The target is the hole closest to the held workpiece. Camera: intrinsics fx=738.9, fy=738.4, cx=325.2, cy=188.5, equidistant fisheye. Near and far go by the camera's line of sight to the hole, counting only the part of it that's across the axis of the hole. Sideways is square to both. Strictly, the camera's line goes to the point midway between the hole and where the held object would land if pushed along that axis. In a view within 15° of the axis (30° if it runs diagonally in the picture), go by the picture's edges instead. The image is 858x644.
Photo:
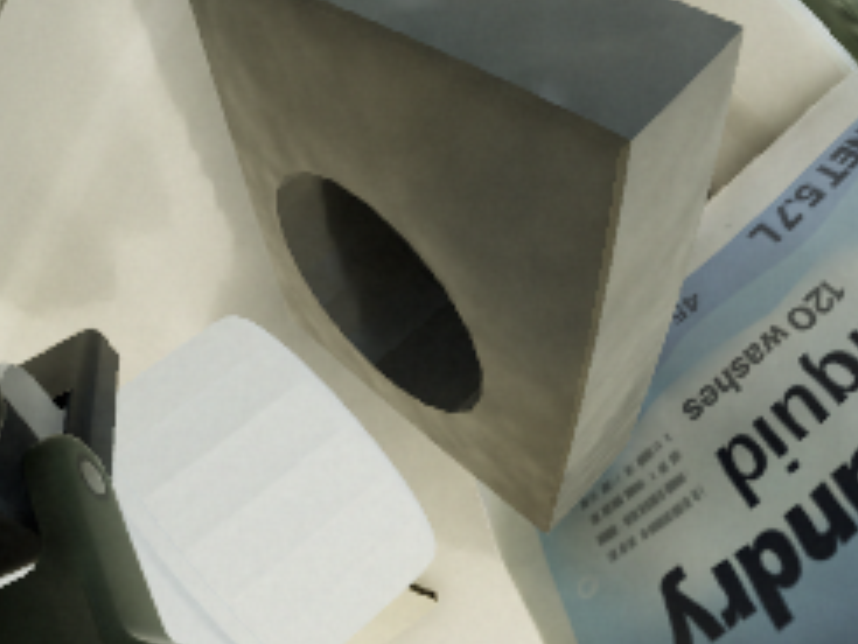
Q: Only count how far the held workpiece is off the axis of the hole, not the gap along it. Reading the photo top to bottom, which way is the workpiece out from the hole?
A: Toward the bottom
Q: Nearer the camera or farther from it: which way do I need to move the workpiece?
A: Farther from it.
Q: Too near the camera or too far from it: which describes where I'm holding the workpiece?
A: Too near the camera.
